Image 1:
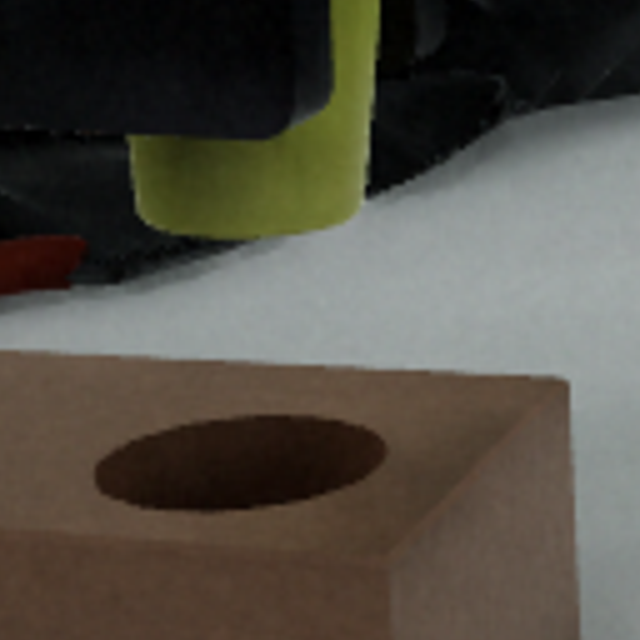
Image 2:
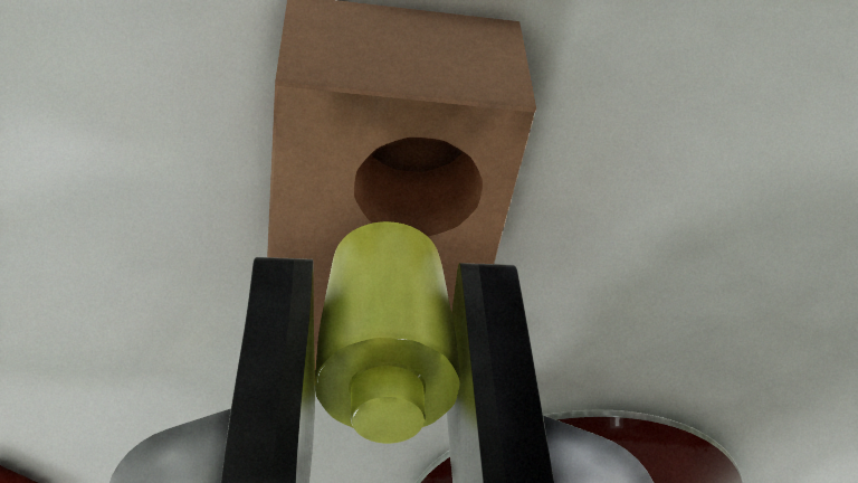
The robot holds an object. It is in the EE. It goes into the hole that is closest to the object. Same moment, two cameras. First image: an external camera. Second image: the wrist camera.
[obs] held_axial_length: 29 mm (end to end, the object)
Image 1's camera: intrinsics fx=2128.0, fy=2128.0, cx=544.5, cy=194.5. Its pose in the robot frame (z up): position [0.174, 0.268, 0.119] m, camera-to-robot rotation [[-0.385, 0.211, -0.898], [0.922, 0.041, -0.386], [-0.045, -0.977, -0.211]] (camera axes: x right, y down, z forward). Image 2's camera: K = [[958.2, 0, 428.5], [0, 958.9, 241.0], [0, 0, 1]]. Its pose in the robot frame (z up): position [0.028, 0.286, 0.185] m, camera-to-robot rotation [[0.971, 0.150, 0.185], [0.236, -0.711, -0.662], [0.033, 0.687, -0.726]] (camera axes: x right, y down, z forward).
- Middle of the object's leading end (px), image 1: (250, 214)
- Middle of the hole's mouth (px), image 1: (241, 460)
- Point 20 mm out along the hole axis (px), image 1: (219, 178)
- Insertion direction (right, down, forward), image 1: [0.05, 0.98, 0.21]
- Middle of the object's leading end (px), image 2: (386, 262)
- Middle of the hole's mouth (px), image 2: (418, 189)
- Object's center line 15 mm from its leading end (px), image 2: (387, 337)
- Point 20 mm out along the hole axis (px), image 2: (421, 281)
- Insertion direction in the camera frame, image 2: [-0.03, -0.69, 0.73]
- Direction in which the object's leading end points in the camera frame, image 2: [-0.04, -0.64, 0.77]
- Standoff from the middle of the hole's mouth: 16.4 mm
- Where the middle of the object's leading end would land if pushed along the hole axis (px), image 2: (386, 187)
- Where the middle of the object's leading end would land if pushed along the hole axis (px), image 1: (267, 437)
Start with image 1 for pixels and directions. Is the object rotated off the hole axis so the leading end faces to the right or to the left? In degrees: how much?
3° left
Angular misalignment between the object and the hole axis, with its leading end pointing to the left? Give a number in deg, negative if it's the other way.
3
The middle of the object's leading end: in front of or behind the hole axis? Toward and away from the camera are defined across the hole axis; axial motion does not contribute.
Behind
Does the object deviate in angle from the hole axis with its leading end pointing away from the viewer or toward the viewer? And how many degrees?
1° away
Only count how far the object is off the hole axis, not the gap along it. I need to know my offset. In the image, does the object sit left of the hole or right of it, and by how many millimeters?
Right of it, 1.9 mm
